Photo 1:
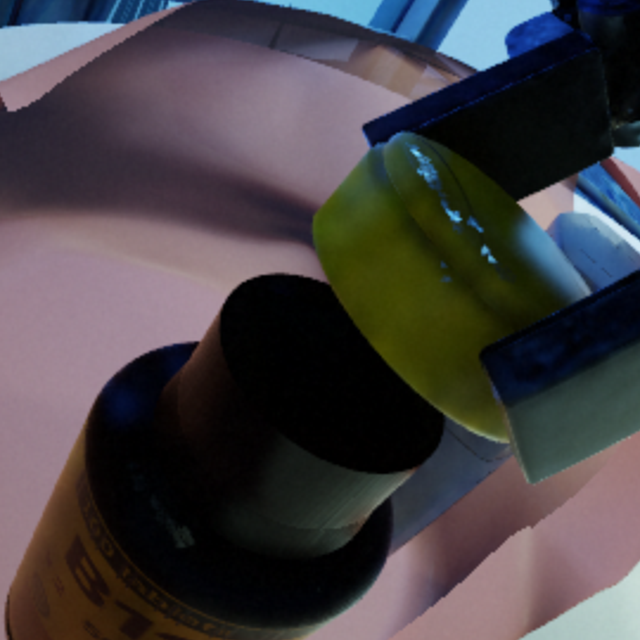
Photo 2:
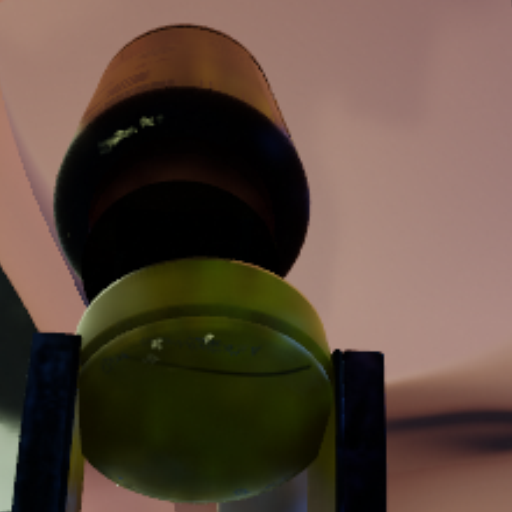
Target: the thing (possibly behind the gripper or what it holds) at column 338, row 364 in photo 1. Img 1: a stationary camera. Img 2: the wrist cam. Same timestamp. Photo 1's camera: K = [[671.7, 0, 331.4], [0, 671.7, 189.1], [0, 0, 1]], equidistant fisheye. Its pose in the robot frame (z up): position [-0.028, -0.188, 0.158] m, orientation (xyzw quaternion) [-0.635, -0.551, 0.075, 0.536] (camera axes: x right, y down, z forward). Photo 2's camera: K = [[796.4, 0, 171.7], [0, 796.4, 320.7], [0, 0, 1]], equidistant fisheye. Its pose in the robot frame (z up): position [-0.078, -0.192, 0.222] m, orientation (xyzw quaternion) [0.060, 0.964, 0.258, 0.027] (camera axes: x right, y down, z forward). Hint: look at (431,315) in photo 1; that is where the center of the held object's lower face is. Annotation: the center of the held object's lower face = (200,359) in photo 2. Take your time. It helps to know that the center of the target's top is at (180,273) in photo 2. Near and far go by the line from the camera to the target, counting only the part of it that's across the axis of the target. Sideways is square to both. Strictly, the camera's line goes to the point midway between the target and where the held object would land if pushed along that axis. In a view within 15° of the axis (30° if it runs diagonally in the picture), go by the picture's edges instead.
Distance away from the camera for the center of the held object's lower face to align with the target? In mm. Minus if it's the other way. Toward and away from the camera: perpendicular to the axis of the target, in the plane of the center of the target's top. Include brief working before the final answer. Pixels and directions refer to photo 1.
Photo 1: leading end at (431,315), target at (338,364)
Photo 2: leading end at (200,359), target at (180,273)
Let g be the gap along the axis, d the offset away from photo 1's camera, and s the offset to the right in photo 1
s ≈ 5.1 mm
In photo 1 it looks 12.3 mm out along the axis: 0.81 g + 0.59 d - 0.02 s = 12.3
In photo 2 it looks 3.6 mm across the axis (right is positive): 0.7 d - 0.71 s = 3.6
Solving: g = 7.8 mm, d = 10.3 mm
Answer: -10.3
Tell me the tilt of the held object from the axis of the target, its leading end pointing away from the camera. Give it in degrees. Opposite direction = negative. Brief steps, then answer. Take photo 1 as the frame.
Leading end at (431,315)
10 mm back along its center line: (487,264)
If it were straight, that would be at (477,260)
The difference has a component of 4.5 px away from the camera
At about 3.03 px/mm, that's 4.5 / 3.03 = 1.5 mm
Its rear end leans asin(1.5 / 10) = 9° that way, so its leading end points toward the camera
Answer: -9
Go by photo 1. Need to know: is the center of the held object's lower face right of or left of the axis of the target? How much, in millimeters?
Right, 5.1 mm
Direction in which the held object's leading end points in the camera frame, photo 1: [-0.65, 0.70, 0.30]
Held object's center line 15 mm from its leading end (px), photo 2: (201,431)
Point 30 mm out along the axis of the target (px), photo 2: (177,380)
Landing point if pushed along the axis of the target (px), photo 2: (200,333)
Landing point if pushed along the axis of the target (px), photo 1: (398,355)
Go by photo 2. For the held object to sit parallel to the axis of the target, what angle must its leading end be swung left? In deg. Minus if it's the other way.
0
